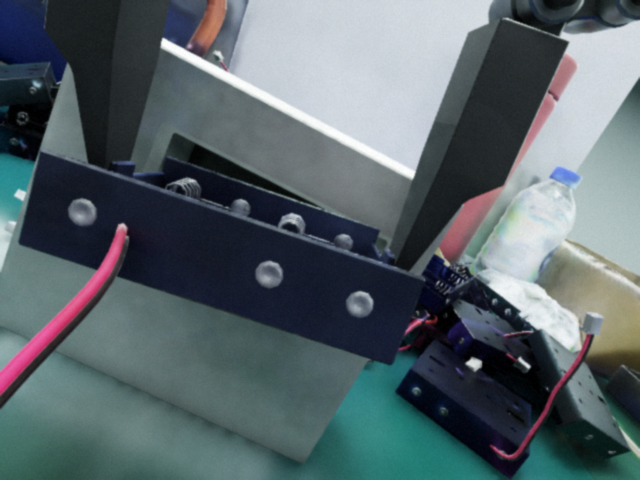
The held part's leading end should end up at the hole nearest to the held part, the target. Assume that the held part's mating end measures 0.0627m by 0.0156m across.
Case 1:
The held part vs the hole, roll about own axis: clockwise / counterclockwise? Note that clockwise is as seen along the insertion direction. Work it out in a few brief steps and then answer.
Across its leading end, its midline runs from (160, 182) to (370, 253)
Matched to the hole, that would run from (166, 167) to (363, 267)
So it's rolled about 8° counterclockwise
Answer: counterclockwise
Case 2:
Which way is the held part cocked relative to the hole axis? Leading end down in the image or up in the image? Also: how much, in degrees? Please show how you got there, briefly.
Leading end at (266, 218)
50 mm back along its center line: (233, 251)
If it were straight, that would be at (221, 283)
The difference has a component of 31.0 px up in the image
At about 5.35 px/mm, that's 31.0 / 5.35 = 5.8 mm
Its tail end leans asin(5.8 / 50) = 7° that way, so its leading end points down in the image
Answer: 7° down
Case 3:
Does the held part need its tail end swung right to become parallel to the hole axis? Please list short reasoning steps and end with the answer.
Leading end at (266, 218)
50 mm back along its center line: (233, 251)
If it were straight, that would be at (221, 283)
The difference has a component of 12.7 px right
At about 5.59 px/mm, that's 12.7 / 5.59 = 2.3 mm
Its tail end leans asin(2.3 / 50) = 3° that way, so its leading end points left
Answer: no
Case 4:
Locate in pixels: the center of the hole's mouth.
(267, 219)
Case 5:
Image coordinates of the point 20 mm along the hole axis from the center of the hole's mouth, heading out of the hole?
(255, 238)
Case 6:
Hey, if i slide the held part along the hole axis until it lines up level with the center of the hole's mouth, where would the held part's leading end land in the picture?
(268, 216)
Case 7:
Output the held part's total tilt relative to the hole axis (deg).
7
